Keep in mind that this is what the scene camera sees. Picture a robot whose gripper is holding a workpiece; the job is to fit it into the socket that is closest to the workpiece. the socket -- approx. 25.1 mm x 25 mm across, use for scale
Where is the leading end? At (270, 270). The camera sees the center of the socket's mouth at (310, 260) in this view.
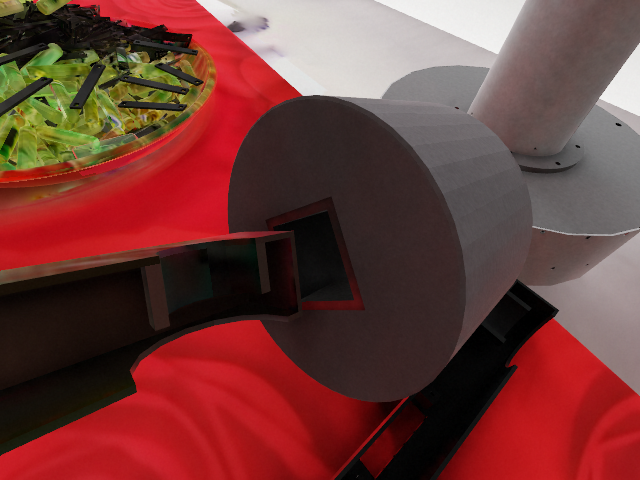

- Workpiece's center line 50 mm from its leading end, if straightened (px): (68, 352)
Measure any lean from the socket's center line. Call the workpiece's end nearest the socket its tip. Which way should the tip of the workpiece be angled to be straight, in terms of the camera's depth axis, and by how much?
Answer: Toward the camera, 5°
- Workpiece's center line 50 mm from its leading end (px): (64, 330)
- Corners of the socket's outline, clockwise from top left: (272, 226), (327, 209), (354, 300), (296, 301)
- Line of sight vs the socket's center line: 50 degrees
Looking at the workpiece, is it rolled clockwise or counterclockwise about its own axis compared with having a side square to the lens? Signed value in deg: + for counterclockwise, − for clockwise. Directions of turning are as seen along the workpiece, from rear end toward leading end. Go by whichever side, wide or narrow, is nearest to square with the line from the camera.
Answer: -14
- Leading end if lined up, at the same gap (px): (291, 268)
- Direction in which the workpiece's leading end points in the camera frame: [0.66, -0.15, 0.74]
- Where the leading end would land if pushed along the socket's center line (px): (288, 263)
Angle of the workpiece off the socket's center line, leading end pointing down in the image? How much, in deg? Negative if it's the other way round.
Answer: 5
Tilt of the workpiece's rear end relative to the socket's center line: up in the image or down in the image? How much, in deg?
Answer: Up, 5 degrees
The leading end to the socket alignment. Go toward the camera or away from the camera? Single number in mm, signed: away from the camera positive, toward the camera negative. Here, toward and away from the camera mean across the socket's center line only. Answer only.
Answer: -10.5
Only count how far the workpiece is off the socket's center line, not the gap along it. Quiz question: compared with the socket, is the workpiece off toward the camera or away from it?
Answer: Away from it
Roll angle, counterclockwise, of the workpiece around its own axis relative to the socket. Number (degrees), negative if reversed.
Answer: -10
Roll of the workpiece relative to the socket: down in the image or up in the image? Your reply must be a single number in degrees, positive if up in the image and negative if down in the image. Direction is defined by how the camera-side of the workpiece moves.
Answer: -10
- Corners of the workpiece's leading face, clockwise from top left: (241, 231), (293, 230), (302, 315), (251, 304)
